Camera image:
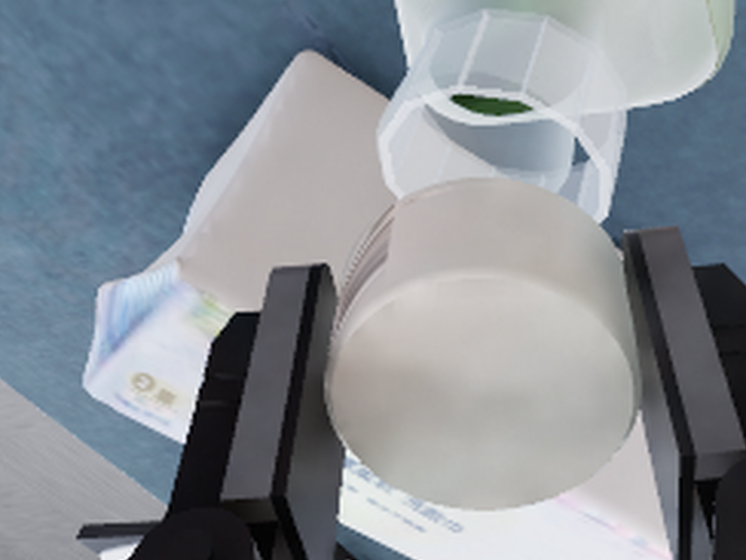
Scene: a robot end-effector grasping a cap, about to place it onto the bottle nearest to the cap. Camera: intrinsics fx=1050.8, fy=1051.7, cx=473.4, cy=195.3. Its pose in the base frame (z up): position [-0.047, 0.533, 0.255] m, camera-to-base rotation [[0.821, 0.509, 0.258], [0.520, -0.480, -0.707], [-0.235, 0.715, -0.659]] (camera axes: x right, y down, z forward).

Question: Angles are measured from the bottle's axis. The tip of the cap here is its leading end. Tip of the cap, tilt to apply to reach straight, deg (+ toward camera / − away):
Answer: 19°

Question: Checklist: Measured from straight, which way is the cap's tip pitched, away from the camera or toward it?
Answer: The tip is pitched 19° away from the camera.

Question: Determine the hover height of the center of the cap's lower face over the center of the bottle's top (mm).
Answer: 14 mm

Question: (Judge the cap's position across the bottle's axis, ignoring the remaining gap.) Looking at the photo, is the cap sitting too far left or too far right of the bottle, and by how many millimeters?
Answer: Too far right, 4 mm

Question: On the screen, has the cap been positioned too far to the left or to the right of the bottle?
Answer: It has been positioned too far to the right.

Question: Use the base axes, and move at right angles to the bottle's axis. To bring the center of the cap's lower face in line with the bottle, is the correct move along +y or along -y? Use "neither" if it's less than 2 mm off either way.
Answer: +y

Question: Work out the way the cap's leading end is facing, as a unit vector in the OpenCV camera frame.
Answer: [0.02, -0.50, 0.87]

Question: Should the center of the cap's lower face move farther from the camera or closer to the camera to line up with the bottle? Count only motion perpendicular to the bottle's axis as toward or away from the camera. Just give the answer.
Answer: Closer

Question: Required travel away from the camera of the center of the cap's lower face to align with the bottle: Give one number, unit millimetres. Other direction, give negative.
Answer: -9

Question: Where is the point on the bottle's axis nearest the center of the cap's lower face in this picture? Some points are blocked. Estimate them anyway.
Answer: (467, 255)

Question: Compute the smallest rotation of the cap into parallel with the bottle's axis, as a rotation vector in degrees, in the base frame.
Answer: [21, -1, 0]

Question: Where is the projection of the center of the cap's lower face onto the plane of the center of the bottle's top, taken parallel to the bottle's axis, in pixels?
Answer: (506, 225)

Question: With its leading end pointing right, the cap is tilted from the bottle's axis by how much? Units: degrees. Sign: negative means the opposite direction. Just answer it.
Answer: -9

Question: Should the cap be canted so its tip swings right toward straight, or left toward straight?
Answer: Right

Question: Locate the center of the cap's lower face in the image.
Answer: (484, 302)

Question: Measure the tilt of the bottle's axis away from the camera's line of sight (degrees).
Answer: 48°

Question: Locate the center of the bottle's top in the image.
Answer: (492, 177)

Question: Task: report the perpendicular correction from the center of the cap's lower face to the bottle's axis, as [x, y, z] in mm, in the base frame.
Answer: [-6.8, 6.7, 0.0]

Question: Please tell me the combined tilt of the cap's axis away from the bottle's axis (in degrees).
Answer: 21°
